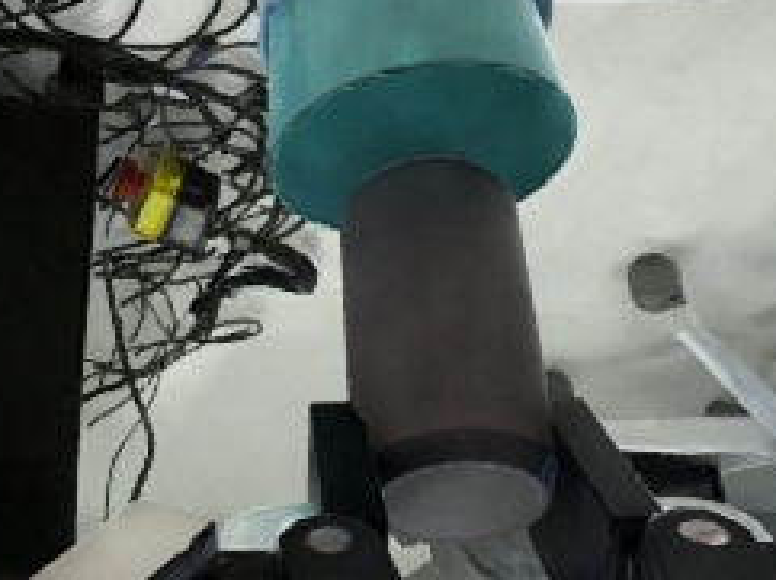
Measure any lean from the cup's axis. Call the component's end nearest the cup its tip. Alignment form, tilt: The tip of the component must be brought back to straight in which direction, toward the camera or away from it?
The tip must be brought back 10.1° toward the camera.
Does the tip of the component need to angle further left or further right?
Further left
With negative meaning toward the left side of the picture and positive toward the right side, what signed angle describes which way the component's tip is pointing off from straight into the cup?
+2.4°
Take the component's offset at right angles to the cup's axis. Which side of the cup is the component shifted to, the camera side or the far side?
The far side, 6.4 mm.
